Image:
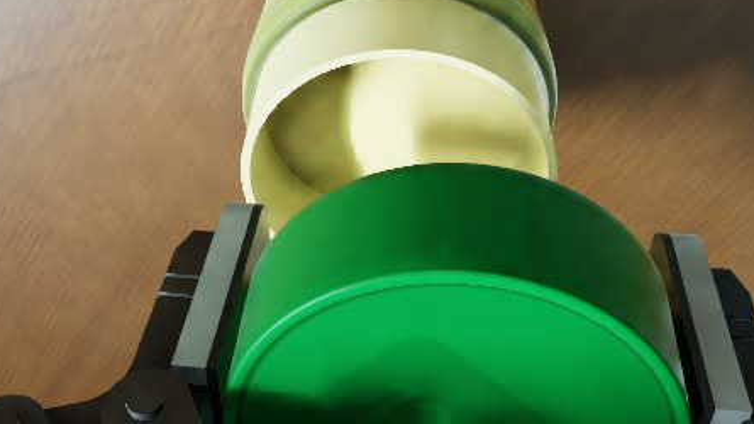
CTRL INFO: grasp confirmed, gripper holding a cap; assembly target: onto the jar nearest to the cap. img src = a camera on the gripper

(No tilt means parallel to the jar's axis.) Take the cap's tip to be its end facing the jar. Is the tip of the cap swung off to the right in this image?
Yes.
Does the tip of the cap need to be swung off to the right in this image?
No.
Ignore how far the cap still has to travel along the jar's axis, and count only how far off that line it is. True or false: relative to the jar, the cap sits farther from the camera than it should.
True
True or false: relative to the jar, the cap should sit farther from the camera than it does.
False
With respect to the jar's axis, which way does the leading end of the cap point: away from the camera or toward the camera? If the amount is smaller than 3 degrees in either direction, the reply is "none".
Away
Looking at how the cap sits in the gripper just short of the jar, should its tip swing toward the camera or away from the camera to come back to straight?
Its tip should swing 5° toward the camera.
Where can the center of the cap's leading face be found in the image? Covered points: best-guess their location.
(454, 333)
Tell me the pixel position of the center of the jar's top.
(398, 182)
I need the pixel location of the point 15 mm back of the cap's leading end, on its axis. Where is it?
(452, 406)
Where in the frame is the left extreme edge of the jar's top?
(240, 185)
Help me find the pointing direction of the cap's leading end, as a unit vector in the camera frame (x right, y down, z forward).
[0.08, -0.53, 0.84]
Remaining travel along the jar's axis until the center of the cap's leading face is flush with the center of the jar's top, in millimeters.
37 mm
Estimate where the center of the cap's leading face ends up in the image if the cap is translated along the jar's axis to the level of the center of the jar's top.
(446, 184)
